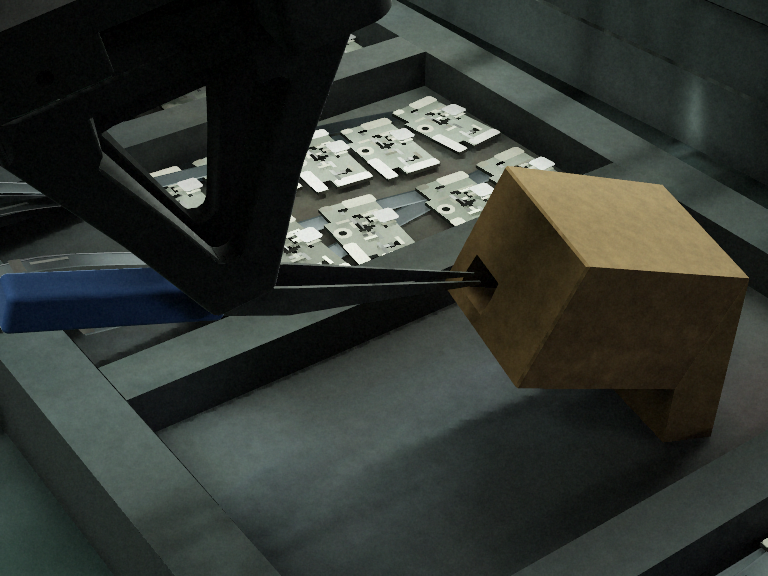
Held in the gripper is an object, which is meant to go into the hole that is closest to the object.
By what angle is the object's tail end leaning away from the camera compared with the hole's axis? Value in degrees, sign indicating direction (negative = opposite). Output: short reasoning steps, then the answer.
If it were straight, the object would be seen about 52° from end-on
It's seen about 56° from end-on
Its tail end leans 56 - 52 = 4° further from the camera, so its leading end points nearer to the camera
Answer: 4

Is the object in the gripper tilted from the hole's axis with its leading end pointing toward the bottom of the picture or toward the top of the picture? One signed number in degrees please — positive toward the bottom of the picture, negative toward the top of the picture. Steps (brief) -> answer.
Leading end at [476, 278]
50 mm back along its center line: [286, 288]
If it were straight, that would be at [294, 267]
The difference has a component of 21.7 px toward the bottom of the picture
At about 4.63 px/mm, that's 21.7 / 4.63 = 4.7 mm
Its tail end leans asin(4.7 / 50) = 5° that way, so its leading end points toward the top of the picture
Answer: -5

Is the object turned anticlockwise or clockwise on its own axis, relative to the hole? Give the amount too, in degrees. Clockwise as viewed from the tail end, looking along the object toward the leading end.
1° clockwise

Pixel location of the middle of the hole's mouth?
[478, 284]

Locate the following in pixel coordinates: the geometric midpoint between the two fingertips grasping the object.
[233, 283]

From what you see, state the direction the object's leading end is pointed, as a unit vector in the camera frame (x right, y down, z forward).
[0.86, -0.05, 0.51]

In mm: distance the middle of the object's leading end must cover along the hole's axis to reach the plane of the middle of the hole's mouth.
1.1 mm

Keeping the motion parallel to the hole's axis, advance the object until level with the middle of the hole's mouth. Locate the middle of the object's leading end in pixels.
[480, 278]
